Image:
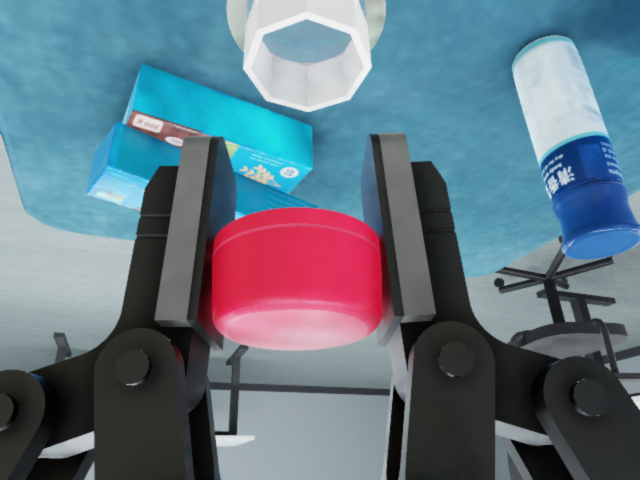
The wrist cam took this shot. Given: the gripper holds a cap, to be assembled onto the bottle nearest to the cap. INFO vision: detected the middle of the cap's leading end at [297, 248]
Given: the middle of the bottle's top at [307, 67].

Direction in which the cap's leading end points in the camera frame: [-0.03, -0.89, 0.45]
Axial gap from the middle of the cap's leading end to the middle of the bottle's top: 34.0 mm
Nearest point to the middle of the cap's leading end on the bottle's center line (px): [310, 217]
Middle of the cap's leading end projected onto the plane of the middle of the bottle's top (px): [296, 109]
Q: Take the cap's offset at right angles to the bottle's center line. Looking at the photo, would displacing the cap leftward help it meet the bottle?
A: No
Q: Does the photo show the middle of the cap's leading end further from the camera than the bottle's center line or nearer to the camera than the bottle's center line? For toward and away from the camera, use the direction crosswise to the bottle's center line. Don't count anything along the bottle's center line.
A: Further
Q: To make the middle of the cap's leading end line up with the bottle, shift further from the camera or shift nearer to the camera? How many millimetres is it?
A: 11.7 mm nearer
